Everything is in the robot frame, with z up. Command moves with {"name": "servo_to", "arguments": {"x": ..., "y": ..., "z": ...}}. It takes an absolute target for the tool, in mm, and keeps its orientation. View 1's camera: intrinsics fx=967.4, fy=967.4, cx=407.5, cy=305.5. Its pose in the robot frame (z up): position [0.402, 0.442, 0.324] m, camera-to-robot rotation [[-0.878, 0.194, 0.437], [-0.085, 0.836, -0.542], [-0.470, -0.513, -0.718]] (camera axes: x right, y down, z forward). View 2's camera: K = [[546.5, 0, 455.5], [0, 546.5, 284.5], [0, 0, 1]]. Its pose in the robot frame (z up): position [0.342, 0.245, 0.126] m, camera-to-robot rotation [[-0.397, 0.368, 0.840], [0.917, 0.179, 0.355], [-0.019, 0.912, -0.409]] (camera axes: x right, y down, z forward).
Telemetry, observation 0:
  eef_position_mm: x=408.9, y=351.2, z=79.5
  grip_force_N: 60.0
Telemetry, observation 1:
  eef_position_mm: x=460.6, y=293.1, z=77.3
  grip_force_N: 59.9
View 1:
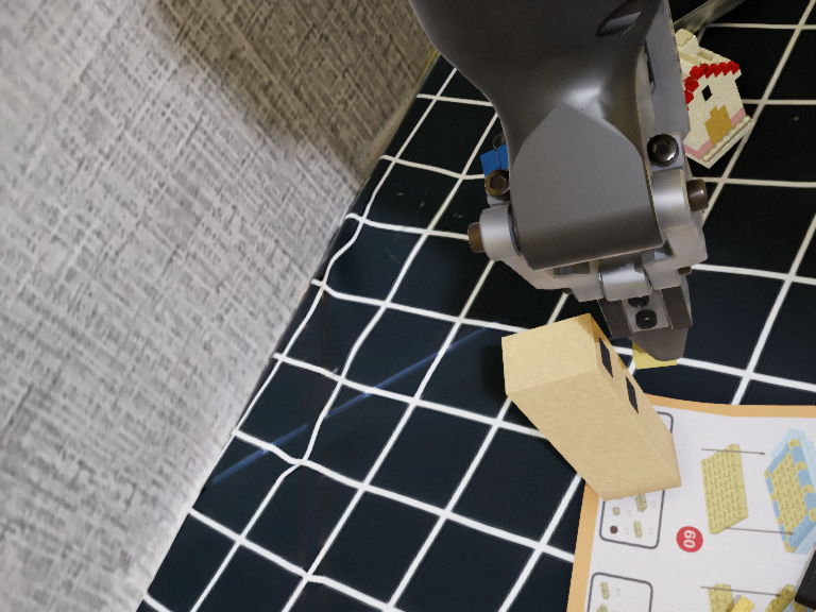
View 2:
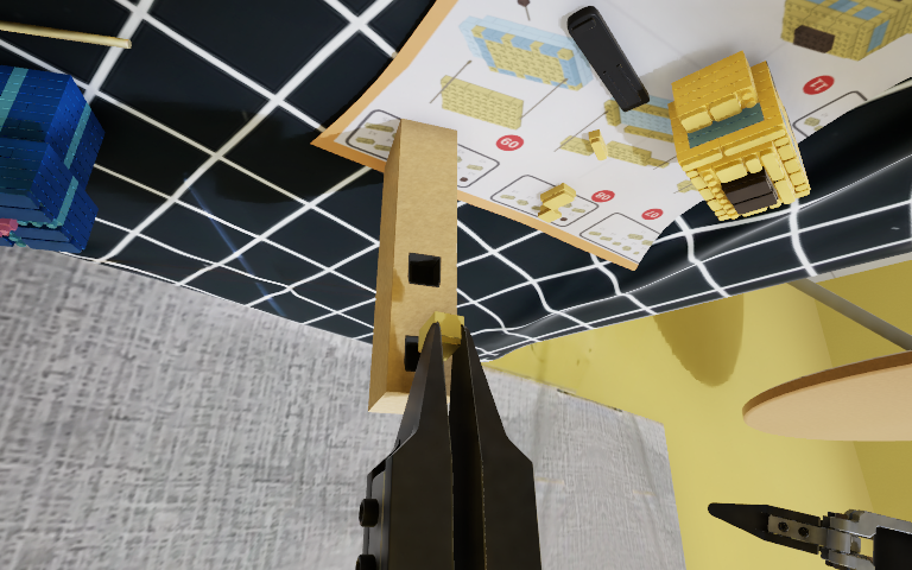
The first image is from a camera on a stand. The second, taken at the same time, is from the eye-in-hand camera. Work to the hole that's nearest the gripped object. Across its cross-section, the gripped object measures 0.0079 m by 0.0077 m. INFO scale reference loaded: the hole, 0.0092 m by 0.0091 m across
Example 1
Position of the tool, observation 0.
x=408.9, y=351.2, z=79.5
